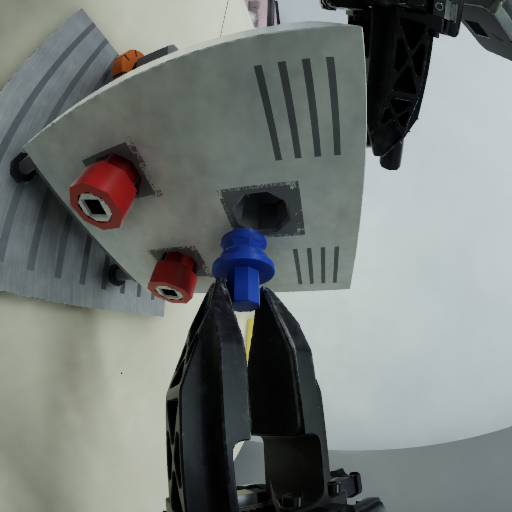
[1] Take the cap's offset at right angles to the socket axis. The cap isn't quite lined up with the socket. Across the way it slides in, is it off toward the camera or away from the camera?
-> away

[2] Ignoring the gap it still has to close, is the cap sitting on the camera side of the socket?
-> No

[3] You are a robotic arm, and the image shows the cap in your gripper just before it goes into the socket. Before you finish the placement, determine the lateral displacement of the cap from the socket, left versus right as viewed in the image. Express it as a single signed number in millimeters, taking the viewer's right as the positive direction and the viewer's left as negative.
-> -5.5 mm

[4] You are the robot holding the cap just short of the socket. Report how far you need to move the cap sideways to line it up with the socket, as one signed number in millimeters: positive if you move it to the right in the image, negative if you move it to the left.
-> +5.5 mm

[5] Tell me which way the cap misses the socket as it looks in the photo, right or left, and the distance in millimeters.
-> Left, 5.5 millimeters

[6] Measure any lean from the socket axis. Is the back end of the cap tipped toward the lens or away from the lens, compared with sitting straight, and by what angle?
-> Away from the lens, 4°

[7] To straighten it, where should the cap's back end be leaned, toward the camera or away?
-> It should be leaned toward the camera.

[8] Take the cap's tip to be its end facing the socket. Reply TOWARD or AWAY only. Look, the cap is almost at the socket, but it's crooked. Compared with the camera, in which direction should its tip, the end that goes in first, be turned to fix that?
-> AWAY

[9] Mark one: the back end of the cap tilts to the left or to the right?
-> right

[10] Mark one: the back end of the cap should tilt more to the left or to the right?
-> left
